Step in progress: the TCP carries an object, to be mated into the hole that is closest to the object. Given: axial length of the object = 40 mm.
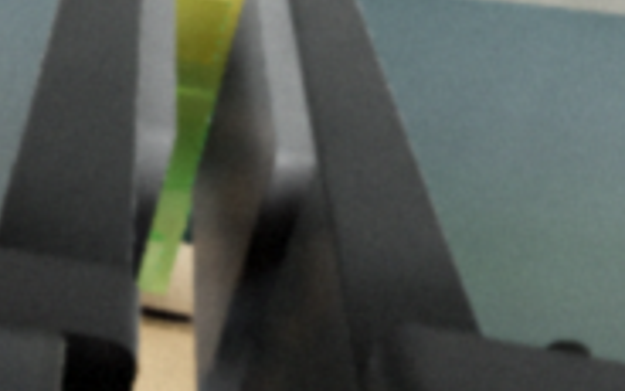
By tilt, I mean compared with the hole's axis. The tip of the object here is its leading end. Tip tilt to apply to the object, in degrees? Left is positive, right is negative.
-3°

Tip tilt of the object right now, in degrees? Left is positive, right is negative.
+3°

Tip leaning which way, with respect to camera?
Away from the camera.

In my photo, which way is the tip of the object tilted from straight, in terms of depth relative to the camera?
Away from the camera

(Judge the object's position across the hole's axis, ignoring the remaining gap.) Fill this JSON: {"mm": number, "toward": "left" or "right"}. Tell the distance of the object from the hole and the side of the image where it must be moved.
{"mm": 2.8, "toward": "right"}

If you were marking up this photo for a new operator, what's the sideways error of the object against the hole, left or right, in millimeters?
Left, 2.8 mm
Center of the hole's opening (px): (148, 312)
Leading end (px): (128, 289)
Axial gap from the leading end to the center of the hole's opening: 1.5 mm
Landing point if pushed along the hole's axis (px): (125, 302)
